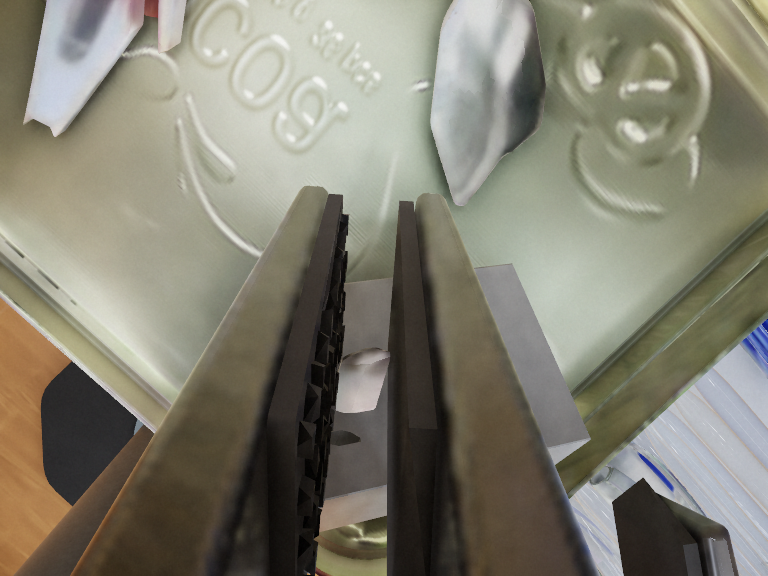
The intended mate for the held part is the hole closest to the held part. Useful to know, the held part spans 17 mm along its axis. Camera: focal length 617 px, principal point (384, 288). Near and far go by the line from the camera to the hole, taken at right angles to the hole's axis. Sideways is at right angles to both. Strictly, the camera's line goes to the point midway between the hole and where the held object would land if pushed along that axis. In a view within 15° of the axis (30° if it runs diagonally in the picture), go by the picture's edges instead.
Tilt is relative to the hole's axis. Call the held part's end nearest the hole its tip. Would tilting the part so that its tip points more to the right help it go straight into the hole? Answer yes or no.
no
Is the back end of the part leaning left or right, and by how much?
Left, 3.1°
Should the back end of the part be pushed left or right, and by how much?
Right, 3.1°
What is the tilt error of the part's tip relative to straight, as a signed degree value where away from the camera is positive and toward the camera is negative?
-5.1°
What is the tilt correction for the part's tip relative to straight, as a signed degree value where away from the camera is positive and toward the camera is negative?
+5.1°
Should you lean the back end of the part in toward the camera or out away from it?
toward
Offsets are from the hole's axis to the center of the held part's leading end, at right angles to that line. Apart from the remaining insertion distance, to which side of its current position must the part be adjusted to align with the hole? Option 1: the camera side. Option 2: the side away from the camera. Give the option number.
2
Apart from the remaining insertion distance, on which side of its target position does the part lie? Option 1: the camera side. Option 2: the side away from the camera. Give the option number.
1
